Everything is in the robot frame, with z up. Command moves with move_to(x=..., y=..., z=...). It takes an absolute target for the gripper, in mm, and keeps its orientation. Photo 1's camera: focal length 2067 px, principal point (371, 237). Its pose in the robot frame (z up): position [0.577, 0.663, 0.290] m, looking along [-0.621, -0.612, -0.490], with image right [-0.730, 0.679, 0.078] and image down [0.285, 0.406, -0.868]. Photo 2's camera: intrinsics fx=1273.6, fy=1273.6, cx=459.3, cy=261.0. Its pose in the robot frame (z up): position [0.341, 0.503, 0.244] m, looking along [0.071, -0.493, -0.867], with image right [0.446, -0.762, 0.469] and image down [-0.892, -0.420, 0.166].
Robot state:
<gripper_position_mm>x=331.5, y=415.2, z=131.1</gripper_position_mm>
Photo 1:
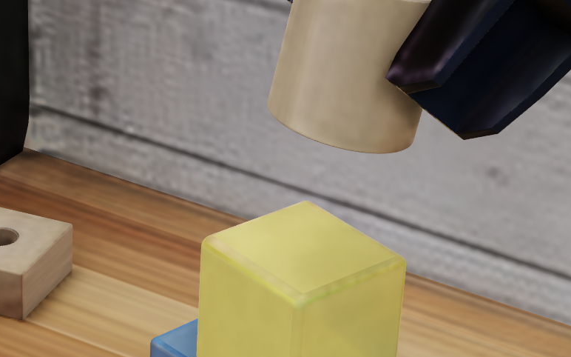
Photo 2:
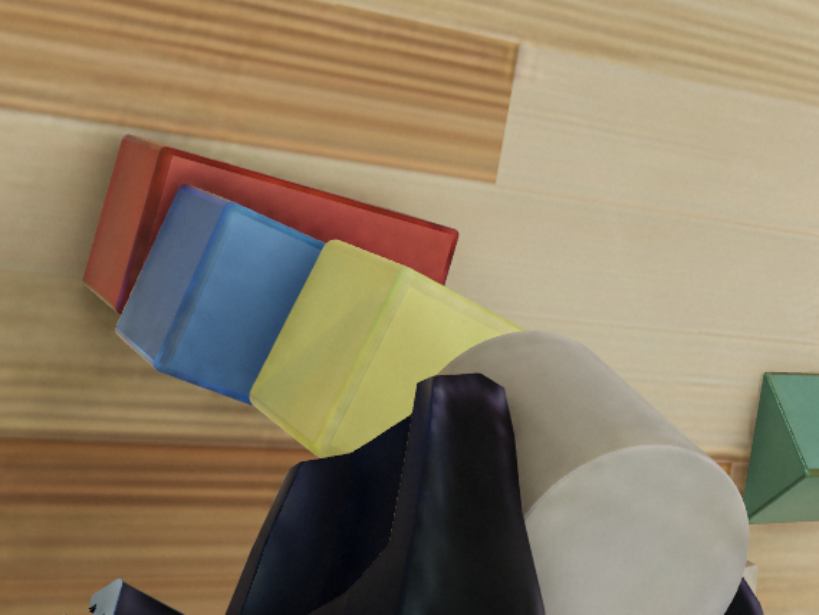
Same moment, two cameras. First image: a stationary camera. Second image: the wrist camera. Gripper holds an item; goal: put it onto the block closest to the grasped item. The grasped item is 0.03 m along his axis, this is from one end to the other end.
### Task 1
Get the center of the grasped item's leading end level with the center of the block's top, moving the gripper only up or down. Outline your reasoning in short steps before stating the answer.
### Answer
Now at x=331.5, y=415.2, z=131.1
Move by x=0.0, y=0.0, z=-30.3
x: 331.5 + 0.0 = 331.5
y: 415.2 + 0.0 = 415.2
z: 131.1 - 30.3 = 100.8
So: move_to(x=331.5, y=415.2, z=100.8)

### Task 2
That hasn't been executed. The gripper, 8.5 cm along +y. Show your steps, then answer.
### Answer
Now at x=331.5, y=415.2, z=131.1
Move by x=0.0, y=85.0, z=0.0
x: 331.5 + 0.0 = 331.5
y: 415.2 + 85.0 = 500.2
z: 131.1 + 0.0 = 131.1
So: move_to(x=331.5, y=500.2, z=131.1)
